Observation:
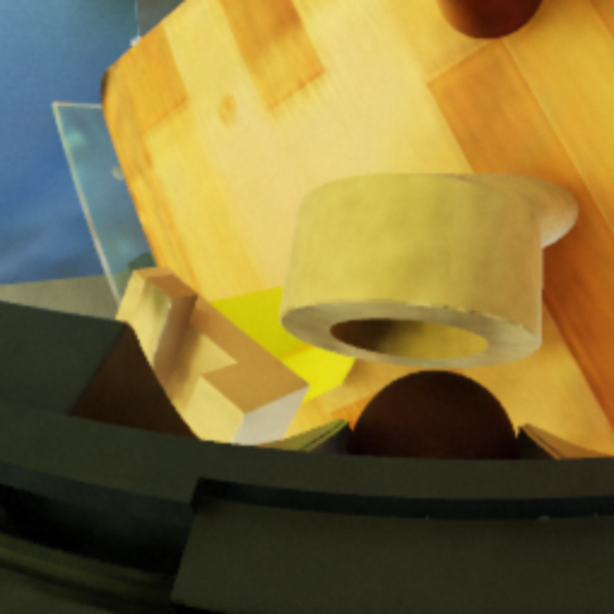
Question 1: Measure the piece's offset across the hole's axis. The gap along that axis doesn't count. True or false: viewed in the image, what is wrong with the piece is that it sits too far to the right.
True
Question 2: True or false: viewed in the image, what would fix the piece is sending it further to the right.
False
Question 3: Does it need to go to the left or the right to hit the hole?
left
